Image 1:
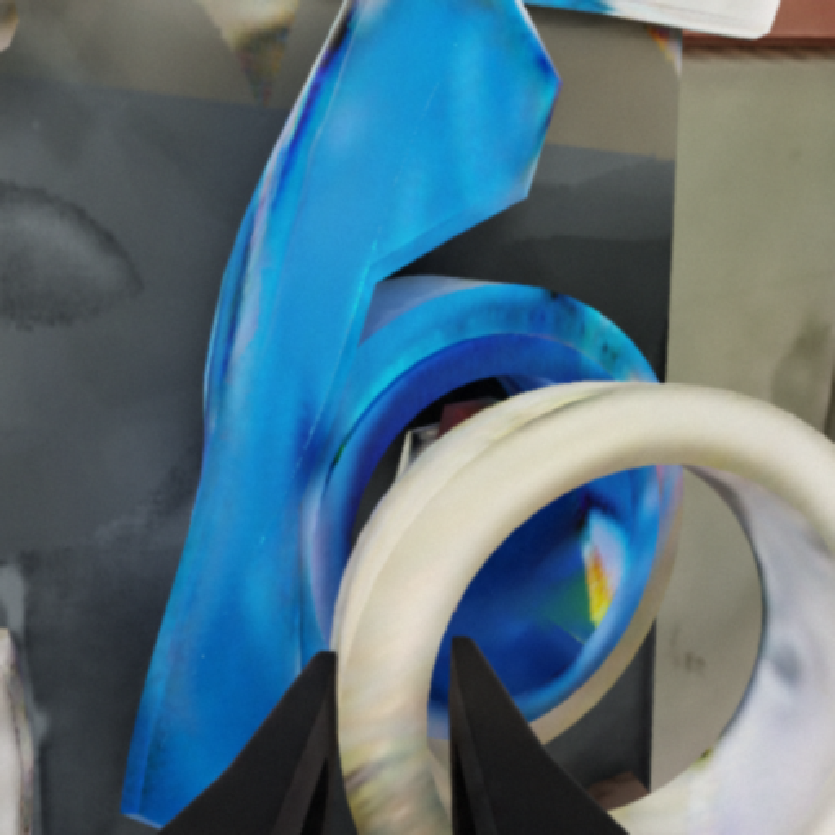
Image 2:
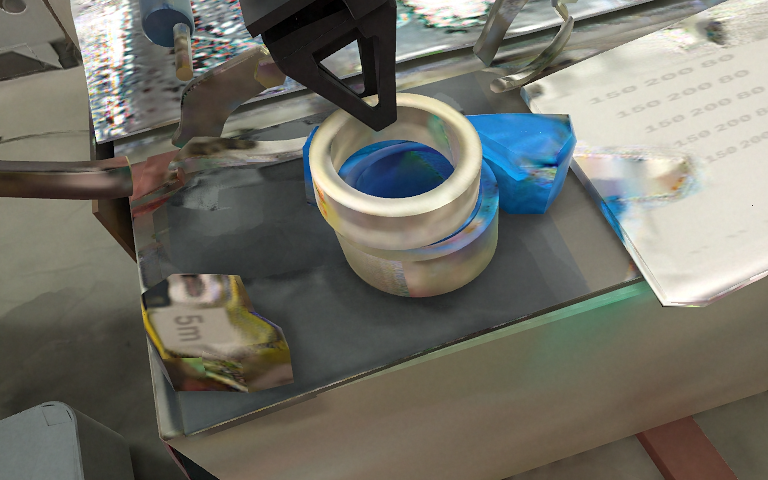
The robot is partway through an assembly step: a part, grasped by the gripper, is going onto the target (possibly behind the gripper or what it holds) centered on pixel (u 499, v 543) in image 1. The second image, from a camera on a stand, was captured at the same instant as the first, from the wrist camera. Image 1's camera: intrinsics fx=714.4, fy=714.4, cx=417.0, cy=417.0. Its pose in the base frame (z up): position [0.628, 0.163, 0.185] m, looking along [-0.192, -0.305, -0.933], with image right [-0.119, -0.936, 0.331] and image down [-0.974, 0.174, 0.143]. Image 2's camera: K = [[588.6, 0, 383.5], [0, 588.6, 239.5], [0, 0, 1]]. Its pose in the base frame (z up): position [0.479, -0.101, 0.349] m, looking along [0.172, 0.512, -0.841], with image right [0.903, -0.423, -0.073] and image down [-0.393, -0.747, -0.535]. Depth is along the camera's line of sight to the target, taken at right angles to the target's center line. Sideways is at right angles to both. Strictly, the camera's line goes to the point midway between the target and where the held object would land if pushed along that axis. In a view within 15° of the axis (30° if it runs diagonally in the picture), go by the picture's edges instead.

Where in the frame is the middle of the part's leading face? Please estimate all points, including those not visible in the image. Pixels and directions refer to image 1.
[593, 635]

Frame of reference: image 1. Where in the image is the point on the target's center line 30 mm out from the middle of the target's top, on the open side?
[574, 596]

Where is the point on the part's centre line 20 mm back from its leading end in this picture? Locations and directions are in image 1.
[652, 682]

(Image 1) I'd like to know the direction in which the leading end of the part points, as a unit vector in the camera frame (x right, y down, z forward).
[-0.24, -0.09, 0.97]

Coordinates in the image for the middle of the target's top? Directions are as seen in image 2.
[411, 190]

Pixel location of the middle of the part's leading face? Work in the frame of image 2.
[396, 182]

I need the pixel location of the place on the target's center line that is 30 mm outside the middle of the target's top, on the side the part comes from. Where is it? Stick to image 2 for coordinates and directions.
[409, 159]

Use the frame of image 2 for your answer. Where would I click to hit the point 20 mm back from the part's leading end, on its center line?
[395, 157]

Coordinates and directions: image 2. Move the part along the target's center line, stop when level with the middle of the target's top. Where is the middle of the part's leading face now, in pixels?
[398, 206]

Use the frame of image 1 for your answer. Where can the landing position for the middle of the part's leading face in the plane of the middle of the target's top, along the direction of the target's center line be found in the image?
[533, 589]

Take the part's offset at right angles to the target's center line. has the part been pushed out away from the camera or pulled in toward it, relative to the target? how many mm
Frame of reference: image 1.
pushed out away from the camera, 13.7 mm

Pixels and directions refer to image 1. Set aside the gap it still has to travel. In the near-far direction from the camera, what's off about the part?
It's too far from the camera.

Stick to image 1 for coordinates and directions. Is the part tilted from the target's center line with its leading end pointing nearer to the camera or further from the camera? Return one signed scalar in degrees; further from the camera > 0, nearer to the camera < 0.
6.2

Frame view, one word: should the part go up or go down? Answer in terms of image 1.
up

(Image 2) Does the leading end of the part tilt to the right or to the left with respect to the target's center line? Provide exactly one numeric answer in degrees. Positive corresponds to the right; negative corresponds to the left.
-1.8

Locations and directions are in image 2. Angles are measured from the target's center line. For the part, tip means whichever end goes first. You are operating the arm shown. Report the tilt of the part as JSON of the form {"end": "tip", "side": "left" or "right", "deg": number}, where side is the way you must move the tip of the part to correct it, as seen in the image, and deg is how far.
{"end": "tip", "side": "right", "deg": 1.8}
